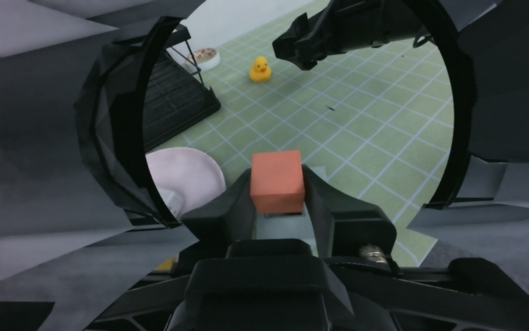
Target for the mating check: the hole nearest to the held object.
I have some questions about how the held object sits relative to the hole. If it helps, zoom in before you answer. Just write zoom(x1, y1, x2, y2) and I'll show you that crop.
zoom(230, 150, 330, 250)
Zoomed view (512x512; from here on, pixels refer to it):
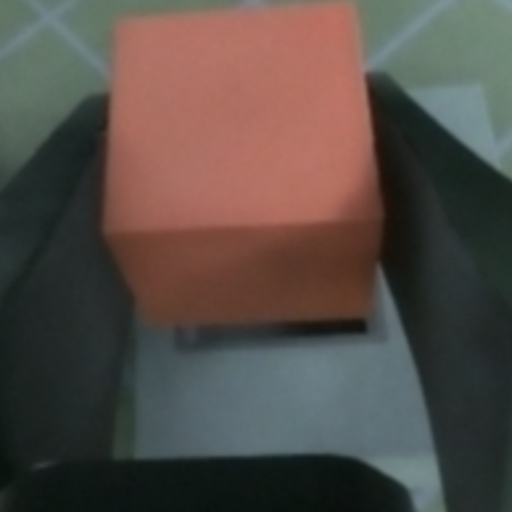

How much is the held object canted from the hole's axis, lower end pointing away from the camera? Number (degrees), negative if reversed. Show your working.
Lower end at [252, 221]
30 mm back along its center line: [238, 125]
If it were straight, that would be at [238, 132]
The difference has a component of 6.7 px away from the camera
At about 6.27 px/mm, that's 6.7 / 6.27 = 1.1 mm
Its top leans asin(1.1 / 30) = 2° that way, so its lower end points toward the camera
Answer: -2

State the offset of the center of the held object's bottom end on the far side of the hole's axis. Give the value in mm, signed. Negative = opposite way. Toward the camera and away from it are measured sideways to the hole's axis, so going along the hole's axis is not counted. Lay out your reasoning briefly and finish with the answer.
Lower end at [252, 221], hole at [273, 247]
Gap along the axis ≈ 27.6 mm
Pushed straight in, it lands at [261, 279]
Its miss has a component of 30.0 px toward the camera
Scale that way ≈ 4.89 px/mm
Offset = 30.0 / 4.89 = 6.1 mm
Answer: -6.1

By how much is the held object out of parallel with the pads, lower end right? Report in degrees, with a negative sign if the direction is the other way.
0

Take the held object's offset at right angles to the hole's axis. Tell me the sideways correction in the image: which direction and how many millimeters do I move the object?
Right, 3.0 mm

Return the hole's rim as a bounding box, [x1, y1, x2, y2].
[182, 161, 377, 342]
